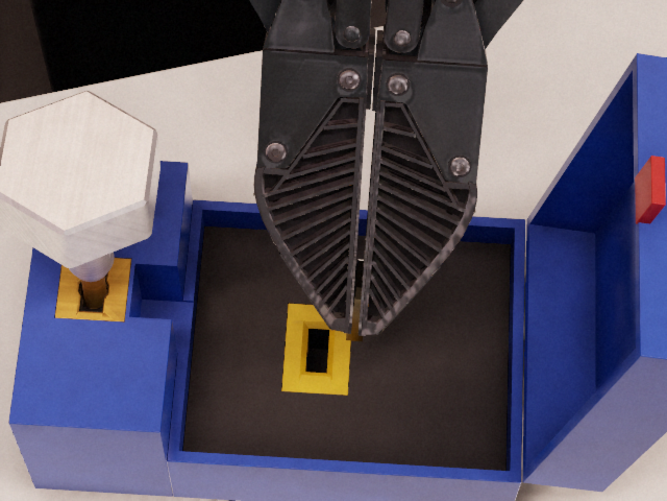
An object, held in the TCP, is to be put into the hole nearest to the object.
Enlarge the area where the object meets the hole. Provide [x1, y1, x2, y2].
[250, 250, 460, 460]
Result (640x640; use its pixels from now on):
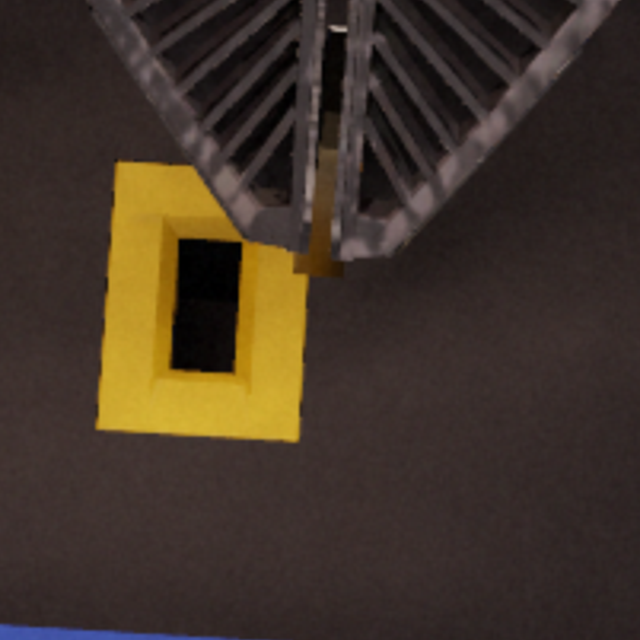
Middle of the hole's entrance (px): (206, 299)
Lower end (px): (323, 213)
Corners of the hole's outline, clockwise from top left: (168, 220), (254, 226), (244, 378), (157, 373)
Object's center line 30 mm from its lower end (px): (334, 101)
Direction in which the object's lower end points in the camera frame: [-0.02, 0.34, 0.94]
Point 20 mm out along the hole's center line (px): (208, 211)
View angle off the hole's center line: 22 degrees
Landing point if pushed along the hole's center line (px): (318, 293)
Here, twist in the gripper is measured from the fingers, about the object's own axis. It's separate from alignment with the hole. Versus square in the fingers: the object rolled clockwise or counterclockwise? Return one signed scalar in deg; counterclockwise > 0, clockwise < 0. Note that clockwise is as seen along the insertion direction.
-1
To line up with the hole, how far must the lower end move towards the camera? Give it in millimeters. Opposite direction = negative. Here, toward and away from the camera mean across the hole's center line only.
1.1
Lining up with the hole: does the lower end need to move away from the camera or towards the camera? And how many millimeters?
Towards, 1.1 mm
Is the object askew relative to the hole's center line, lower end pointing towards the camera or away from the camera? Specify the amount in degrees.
Away, 5 degrees
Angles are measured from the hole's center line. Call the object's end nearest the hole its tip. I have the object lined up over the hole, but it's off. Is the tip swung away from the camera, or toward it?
Away from the camera.
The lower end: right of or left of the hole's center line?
Right
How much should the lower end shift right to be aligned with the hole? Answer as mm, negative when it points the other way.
-9.9
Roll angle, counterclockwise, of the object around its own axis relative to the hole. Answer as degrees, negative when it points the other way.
-1
